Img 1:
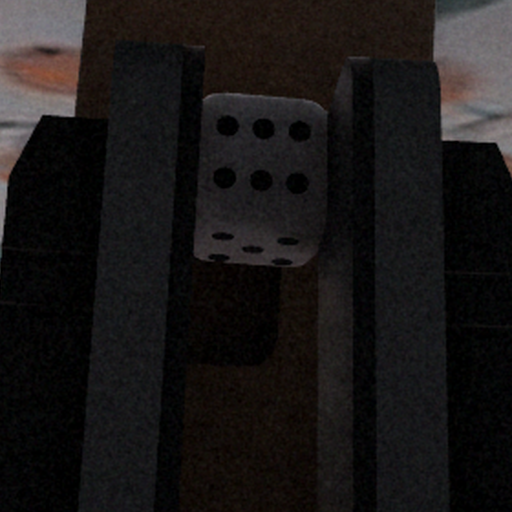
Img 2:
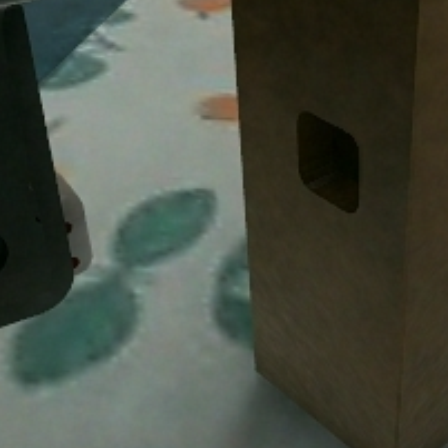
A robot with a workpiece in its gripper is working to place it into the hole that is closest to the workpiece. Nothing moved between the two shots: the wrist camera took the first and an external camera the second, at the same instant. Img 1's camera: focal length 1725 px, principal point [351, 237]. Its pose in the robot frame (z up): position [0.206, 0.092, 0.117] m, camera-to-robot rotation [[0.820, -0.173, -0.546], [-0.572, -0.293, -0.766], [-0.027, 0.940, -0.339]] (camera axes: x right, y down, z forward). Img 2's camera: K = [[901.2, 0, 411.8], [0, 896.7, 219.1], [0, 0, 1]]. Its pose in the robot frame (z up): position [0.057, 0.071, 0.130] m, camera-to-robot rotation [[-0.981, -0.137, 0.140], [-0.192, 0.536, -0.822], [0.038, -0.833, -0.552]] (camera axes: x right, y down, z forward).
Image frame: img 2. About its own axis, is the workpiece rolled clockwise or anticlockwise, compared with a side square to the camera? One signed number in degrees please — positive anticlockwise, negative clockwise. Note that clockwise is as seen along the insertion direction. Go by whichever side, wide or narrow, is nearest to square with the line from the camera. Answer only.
-33
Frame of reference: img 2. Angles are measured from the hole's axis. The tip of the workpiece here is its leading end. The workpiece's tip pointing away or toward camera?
toward
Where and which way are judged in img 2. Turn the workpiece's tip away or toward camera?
away
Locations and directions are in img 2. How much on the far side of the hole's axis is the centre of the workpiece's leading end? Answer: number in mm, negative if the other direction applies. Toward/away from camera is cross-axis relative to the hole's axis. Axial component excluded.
+4.3
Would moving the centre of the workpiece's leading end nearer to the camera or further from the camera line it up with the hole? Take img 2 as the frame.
nearer
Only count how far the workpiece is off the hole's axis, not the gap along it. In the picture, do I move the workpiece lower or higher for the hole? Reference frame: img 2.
Move it lower in the picture.
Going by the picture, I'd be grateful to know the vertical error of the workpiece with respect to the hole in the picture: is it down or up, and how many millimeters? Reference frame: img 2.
Up, 6.9 mm
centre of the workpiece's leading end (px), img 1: [250, 206]
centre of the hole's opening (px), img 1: [213, 301]
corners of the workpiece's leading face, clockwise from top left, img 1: [189, 140], [318, 150], [313, 274], [181, 264]
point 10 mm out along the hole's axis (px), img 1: [203, 271]
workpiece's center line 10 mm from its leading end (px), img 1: [260, 164]
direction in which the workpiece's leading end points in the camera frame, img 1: [-0.13, 0.33, 0.93]
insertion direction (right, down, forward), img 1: [0.04, 0.34, 0.94]
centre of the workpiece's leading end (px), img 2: [78, 215]
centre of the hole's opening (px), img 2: [327, 162]
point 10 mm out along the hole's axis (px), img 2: [276, 185]
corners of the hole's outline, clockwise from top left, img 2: [296, 105], [360, 139], [358, 220], [298, 183]
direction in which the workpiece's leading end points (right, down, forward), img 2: [0.80, -0.30, 0.51]
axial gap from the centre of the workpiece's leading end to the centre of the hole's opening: 36.9 mm
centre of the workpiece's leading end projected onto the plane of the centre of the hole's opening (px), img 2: [295, 128]
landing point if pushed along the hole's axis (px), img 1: [281, 329]
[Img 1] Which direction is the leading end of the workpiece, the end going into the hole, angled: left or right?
left
